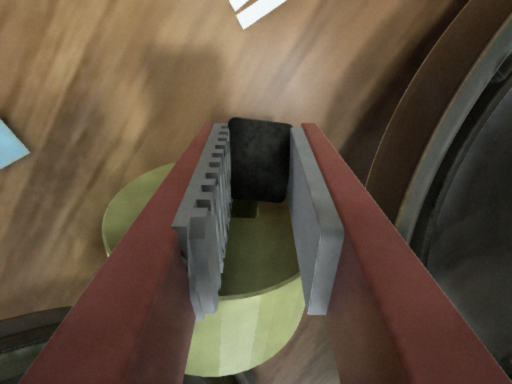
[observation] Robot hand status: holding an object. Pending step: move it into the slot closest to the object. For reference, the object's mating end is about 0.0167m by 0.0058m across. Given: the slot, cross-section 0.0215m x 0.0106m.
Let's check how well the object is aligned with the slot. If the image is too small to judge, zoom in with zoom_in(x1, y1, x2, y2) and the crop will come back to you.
zoom_in(90, 40, 370, 320)
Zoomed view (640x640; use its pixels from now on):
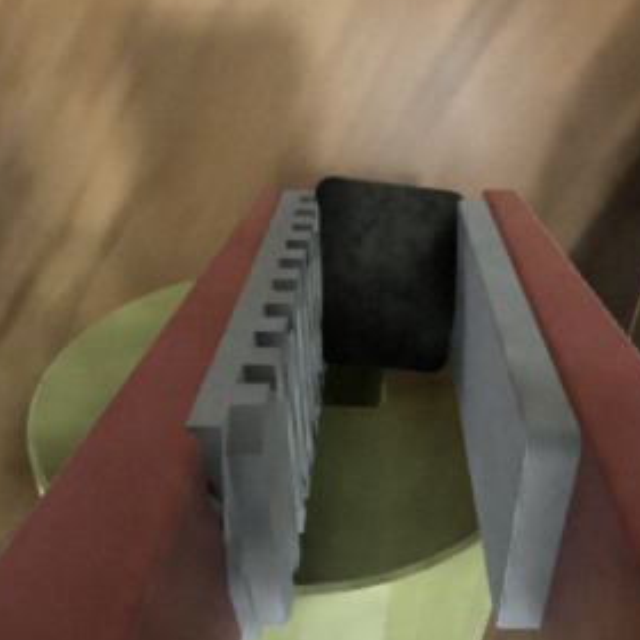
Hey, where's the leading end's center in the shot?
(379, 368)
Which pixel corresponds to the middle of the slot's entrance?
(300, 377)
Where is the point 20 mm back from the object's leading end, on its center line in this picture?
(394, 195)
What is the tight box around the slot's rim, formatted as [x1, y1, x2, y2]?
[211, 350, 386, 407]
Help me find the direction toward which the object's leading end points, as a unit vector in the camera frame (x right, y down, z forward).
[-0.08, 0.96, 0.25]
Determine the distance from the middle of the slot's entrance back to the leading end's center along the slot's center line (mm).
4 mm
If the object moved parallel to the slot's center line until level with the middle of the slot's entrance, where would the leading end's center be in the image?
(376, 395)
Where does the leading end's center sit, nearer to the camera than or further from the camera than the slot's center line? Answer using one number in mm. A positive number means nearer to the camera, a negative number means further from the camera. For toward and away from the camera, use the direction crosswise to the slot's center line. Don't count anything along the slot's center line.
3
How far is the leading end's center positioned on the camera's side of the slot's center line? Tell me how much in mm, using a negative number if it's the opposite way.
3
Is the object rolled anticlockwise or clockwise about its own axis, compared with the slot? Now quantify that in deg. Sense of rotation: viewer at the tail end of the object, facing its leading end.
clockwise, 4°
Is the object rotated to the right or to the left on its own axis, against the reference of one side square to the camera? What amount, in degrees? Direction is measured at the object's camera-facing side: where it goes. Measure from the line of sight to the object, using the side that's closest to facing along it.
right, 2°
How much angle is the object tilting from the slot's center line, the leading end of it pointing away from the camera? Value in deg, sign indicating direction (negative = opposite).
-19
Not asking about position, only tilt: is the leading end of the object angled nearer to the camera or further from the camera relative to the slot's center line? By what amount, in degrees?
nearer, 19°
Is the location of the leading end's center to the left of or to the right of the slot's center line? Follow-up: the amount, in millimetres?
right, 10 mm
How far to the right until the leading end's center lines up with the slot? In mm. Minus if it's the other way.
-10
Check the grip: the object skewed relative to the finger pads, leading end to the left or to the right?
left
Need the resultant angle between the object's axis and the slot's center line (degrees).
19°
